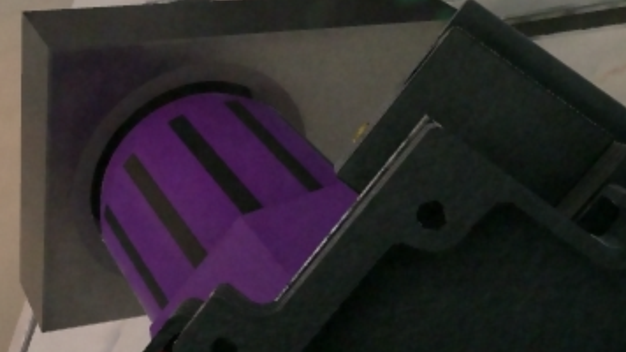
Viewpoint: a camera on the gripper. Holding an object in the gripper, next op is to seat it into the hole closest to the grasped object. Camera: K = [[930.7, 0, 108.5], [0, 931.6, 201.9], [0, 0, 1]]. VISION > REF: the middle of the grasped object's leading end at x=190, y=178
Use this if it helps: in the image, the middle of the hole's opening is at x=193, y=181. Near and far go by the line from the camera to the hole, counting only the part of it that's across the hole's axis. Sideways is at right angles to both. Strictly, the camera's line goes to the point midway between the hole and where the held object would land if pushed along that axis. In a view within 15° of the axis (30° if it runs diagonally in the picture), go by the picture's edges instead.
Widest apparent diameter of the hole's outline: 217 px
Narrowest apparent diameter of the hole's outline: 169 px
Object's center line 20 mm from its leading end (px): x=227, y=224
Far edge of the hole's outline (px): x=243, y=242
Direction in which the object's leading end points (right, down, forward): [-0.35, -0.54, 0.77]
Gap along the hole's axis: 3.9 mm
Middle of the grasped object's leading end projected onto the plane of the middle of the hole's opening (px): x=184, y=170
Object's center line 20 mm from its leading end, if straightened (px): x=225, y=220
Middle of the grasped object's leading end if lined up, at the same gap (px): x=199, y=188
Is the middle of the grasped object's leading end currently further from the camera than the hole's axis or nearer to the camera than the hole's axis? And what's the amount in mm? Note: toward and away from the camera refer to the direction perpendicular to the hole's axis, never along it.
4.4 mm nearer
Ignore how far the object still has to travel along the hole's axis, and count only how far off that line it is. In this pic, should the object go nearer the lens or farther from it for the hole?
Farther
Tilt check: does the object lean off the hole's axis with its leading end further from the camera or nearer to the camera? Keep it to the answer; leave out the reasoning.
Nearer
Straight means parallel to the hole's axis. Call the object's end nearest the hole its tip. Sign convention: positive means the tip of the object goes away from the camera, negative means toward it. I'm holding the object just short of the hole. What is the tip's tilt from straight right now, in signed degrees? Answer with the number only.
-4
